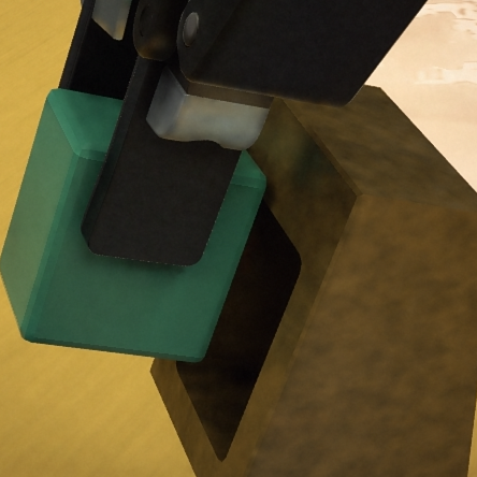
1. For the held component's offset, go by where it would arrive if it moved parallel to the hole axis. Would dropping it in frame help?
Yes
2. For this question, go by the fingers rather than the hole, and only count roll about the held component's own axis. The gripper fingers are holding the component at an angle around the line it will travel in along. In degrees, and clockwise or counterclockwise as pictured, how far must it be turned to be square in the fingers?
2 degrees, clockwise
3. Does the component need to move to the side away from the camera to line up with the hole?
No
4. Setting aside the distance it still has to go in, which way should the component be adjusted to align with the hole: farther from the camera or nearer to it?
Nearer
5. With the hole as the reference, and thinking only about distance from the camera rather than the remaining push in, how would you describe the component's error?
Further from the camera than the target
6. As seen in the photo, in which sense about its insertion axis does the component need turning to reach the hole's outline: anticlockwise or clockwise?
clockwise
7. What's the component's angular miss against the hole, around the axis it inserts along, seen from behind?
2 degrees counterclockwise
